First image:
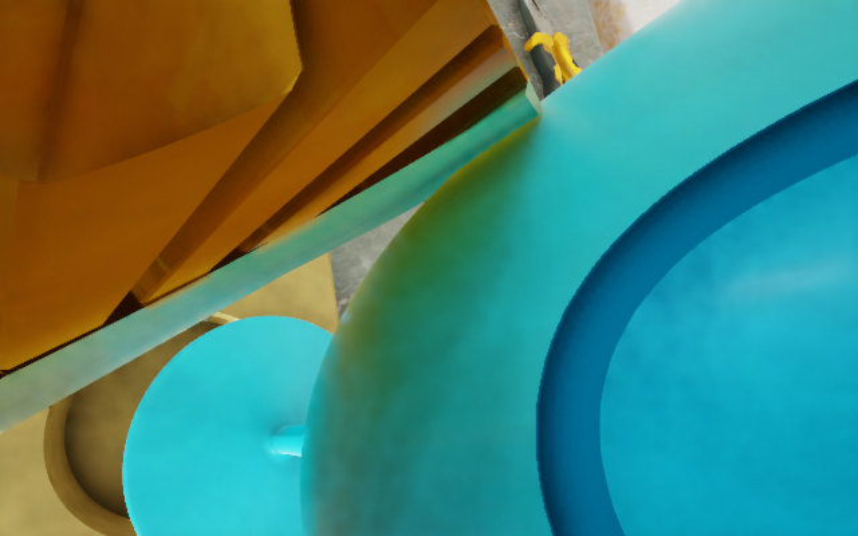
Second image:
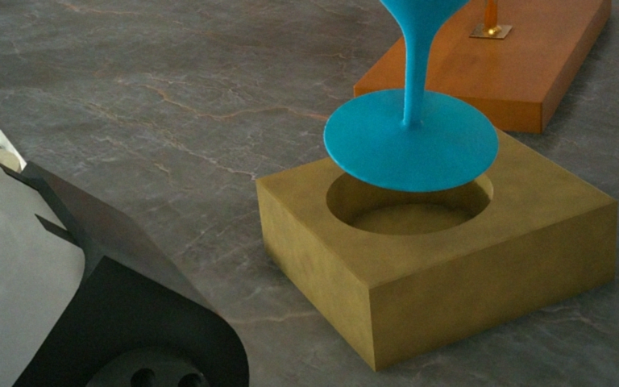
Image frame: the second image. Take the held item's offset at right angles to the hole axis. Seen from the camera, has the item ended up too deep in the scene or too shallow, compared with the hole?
Too shallow

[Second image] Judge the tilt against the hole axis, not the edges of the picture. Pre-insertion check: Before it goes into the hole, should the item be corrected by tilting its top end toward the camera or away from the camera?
Its top end should be tilted 10° away from the camera.

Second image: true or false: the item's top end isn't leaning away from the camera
true

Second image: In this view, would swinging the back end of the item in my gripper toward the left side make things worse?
No

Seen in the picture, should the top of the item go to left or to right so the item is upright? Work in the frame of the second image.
left

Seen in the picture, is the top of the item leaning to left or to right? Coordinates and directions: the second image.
right

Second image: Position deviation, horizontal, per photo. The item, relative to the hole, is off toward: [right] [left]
Right
